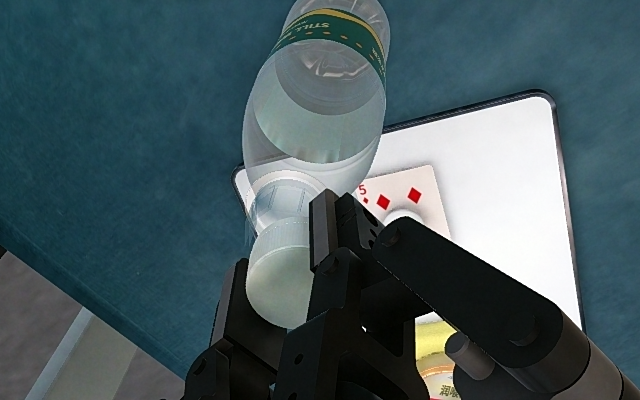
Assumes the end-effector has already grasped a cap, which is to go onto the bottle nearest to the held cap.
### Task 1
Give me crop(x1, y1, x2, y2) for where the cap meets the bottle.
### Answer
crop(230, 140, 430, 340)
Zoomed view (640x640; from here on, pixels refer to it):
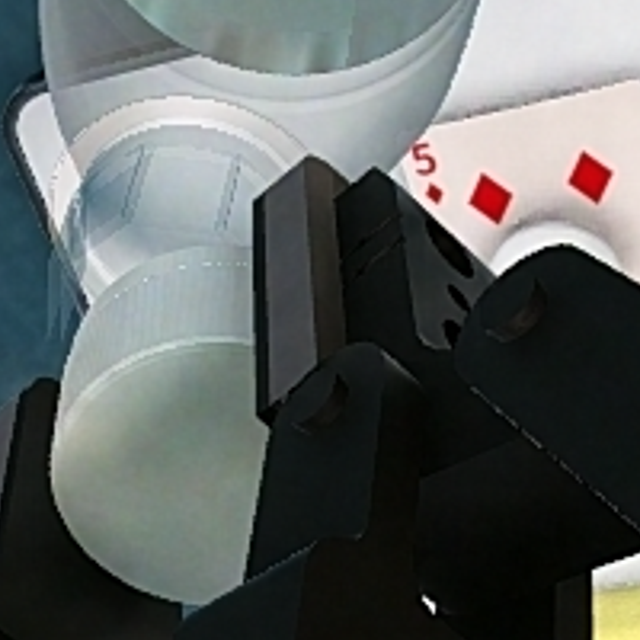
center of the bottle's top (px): (167, 319)
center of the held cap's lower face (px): (226, 375)
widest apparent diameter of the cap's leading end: 312 px
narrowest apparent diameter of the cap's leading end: 253 px
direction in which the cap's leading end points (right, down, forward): [-0.01, -0.51, 0.86]
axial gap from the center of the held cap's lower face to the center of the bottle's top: 0.0043 m
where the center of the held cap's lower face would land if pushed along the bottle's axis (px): (231, 348)

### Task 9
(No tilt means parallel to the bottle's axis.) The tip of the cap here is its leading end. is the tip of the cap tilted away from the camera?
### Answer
yes

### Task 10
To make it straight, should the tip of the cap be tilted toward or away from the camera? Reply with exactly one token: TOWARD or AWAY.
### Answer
TOWARD

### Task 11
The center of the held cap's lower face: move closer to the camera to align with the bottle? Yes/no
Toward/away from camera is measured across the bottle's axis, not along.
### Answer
yes

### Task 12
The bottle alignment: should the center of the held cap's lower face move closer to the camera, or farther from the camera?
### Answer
closer
